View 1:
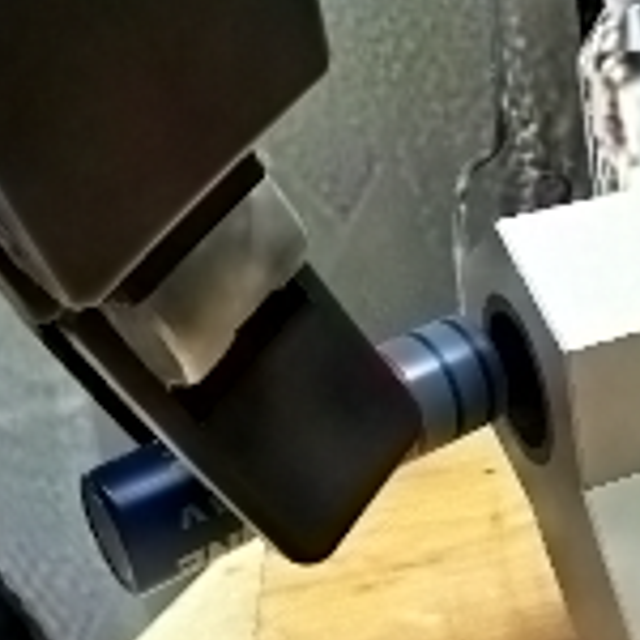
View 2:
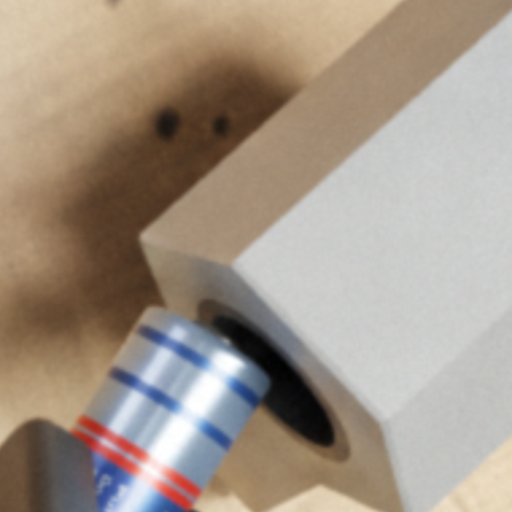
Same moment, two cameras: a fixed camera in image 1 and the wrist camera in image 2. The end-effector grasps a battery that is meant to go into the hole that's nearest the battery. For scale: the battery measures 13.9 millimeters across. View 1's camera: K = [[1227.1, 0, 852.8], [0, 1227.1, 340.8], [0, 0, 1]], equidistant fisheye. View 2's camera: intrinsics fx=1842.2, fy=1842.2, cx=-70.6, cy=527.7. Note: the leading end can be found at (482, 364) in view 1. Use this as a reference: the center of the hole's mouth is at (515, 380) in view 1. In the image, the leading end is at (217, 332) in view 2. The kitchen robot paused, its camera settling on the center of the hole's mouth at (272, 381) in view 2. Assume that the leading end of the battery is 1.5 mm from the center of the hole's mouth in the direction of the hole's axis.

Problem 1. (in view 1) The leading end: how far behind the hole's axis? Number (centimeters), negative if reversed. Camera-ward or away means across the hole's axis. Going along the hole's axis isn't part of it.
0.71

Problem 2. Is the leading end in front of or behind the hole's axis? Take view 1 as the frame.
behind

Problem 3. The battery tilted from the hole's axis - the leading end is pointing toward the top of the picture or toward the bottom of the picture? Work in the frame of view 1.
up

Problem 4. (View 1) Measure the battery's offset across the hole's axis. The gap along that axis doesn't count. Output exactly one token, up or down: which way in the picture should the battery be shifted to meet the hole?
down

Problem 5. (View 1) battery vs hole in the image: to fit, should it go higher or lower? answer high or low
low

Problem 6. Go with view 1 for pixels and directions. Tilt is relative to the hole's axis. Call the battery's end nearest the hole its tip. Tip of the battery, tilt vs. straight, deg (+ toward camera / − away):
-16°

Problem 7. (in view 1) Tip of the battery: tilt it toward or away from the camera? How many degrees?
Toward, 16°

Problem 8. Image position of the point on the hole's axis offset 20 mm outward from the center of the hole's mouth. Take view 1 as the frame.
(353, 428)

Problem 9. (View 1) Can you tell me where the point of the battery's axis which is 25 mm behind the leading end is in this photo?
(308, 443)

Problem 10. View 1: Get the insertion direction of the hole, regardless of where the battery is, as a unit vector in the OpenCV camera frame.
[0.80, -0.26, 0.54]

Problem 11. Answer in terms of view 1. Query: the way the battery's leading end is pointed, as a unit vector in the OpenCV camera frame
[0.59, -0.33, 0.73]

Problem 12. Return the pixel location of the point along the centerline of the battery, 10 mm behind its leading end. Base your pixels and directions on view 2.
(160, 421)

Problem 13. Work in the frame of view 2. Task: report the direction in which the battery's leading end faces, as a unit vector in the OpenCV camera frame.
[0.53, -0.84, -0.05]

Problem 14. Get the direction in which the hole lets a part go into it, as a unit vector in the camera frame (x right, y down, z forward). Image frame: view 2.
[0.74, -0.67, 0.07]

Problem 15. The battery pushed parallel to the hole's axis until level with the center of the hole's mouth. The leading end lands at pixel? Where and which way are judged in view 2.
(229, 321)

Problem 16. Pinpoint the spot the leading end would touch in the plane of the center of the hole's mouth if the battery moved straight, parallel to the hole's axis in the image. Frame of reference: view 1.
(493, 361)
